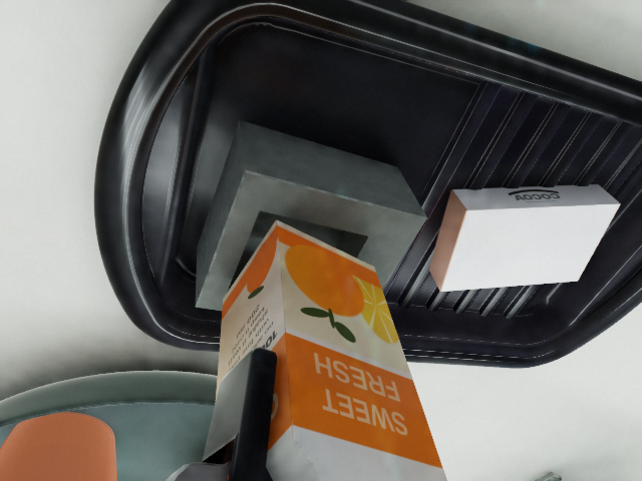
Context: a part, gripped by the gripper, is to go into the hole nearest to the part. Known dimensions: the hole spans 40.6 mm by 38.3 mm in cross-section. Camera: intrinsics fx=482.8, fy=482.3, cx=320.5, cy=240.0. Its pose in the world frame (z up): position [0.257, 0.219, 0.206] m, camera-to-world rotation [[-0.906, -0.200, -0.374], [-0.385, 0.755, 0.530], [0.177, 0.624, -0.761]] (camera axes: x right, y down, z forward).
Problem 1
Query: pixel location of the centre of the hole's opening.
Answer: (296, 265)
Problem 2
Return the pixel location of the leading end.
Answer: (298, 282)
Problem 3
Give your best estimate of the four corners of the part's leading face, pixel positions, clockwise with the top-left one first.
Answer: (276, 219), (375, 266), (317, 335), (222, 299)
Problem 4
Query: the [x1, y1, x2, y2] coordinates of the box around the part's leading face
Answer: [222, 219, 375, 335]
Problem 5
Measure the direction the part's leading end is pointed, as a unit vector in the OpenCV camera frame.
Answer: [-0.12, -0.56, 0.82]
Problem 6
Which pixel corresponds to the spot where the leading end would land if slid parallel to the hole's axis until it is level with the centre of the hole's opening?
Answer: (295, 266)
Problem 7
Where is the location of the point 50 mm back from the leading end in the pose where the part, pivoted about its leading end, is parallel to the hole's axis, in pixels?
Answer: (325, 412)
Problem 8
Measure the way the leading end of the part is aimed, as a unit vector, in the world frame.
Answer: [-0.09, 0.06, -0.99]
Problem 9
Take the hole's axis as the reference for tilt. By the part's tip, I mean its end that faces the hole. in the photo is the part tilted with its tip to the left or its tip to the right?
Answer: right
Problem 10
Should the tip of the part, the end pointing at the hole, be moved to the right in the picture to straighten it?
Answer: No
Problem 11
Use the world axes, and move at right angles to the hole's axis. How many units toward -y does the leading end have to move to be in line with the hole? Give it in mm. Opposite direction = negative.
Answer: 1
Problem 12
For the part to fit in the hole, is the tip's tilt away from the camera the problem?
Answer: Yes
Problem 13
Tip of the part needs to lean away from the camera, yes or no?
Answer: No
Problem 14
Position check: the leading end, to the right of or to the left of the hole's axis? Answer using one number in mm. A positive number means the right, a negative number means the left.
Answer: -1
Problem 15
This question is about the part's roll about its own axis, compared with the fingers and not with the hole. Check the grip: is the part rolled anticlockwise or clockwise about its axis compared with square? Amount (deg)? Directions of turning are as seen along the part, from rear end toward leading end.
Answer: clockwise, 1 degree
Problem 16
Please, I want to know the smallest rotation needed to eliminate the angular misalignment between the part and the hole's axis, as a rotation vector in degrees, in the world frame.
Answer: [-3, -5, 0]
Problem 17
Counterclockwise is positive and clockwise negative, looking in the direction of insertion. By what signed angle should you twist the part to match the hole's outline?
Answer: +11°
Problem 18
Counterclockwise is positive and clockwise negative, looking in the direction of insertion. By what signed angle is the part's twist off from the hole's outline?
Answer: -11°
